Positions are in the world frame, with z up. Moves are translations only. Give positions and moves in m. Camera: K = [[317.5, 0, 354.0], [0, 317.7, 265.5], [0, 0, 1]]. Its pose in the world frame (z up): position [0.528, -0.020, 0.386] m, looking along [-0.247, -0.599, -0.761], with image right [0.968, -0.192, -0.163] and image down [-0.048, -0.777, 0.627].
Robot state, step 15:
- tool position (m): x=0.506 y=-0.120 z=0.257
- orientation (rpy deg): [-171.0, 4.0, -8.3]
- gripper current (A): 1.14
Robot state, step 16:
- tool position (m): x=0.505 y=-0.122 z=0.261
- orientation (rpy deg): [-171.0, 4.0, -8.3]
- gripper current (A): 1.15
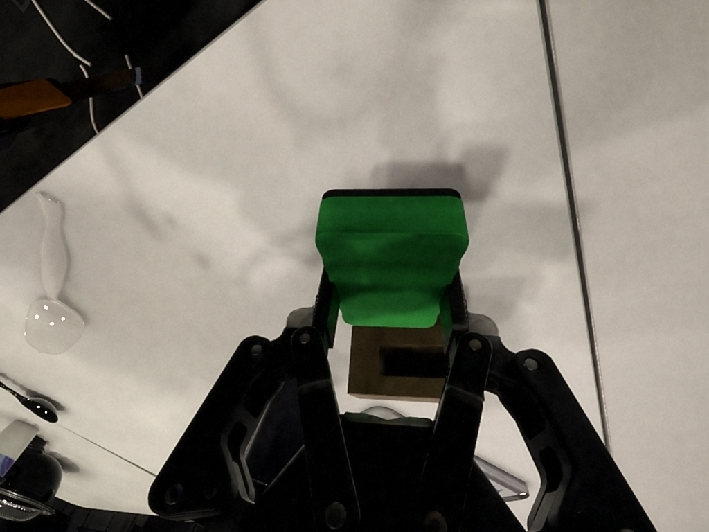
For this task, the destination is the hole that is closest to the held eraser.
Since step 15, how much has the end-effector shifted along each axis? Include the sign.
x=-0.001 y=-0.002 z=0.004
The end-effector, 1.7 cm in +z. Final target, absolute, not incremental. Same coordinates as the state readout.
x=0.505 y=-0.122 z=0.278
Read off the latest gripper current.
1.15 A
